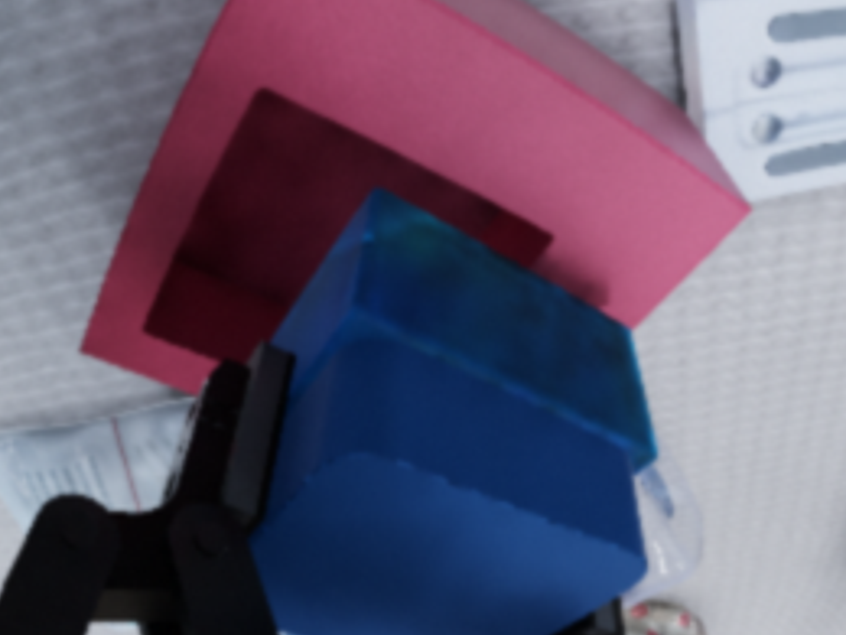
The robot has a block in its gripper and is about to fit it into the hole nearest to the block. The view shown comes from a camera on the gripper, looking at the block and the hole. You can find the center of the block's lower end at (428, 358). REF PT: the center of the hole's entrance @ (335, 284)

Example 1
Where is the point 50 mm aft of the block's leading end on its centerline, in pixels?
(420, 553)

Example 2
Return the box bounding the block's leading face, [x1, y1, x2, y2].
[241, 184, 633, 479]

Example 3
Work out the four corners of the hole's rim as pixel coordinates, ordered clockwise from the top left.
(259, 84), (557, 236), (393, 426), (140, 331)

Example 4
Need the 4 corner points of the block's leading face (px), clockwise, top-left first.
(375, 184), (633, 330), (467, 479), (241, 384)

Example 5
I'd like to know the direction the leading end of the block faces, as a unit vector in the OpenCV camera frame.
[-0.01, -0.71, 0.71]

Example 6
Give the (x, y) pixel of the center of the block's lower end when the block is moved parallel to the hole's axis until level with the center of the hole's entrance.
(427, 337)

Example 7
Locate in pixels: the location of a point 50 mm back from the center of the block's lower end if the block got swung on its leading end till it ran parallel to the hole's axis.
(445, 552)

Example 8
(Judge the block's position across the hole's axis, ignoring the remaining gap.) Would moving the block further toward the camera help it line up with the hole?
Yes

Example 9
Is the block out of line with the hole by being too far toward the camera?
No

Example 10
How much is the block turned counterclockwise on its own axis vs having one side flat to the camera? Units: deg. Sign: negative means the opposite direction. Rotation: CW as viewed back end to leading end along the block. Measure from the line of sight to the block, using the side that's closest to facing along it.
-30.4

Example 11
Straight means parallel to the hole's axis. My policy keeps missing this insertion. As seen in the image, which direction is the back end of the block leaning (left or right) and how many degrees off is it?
Left, 5.1 degrees
